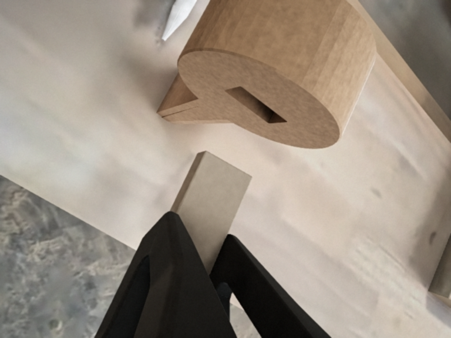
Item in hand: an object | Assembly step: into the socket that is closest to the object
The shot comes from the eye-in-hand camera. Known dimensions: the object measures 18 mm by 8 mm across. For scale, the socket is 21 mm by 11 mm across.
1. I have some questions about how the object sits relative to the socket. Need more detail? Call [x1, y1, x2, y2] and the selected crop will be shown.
[150, 20, 420, 290]
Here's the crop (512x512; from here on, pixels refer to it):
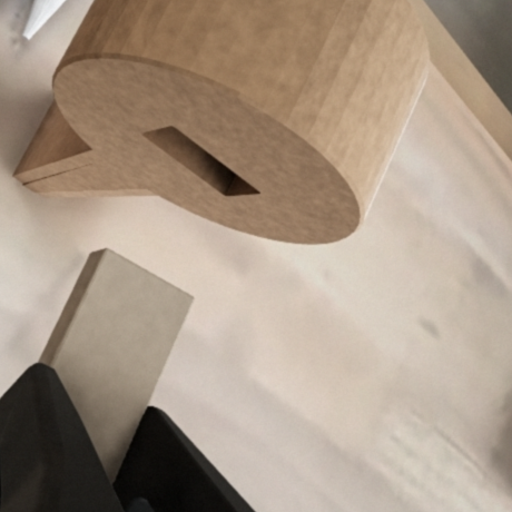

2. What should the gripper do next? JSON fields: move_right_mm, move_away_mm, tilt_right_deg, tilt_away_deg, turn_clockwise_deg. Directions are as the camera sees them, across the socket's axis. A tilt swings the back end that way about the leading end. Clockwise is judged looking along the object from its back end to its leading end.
{"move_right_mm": 0.4, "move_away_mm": -0.3, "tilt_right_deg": -2, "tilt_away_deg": 3, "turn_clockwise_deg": 8}

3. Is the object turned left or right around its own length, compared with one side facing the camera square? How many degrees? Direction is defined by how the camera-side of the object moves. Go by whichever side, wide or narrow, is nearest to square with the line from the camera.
19° right

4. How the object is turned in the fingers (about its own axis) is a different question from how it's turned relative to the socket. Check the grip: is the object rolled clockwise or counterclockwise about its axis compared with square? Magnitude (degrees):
7° counterclockwise
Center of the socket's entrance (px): [200, 163]
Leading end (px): [143, 274]
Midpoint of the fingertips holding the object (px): [76, 411]
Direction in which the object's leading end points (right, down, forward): [0.40, -0.89, 0.23]
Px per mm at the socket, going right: 5.8
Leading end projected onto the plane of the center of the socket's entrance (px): [198, 163]
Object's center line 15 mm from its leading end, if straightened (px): [103, 354]
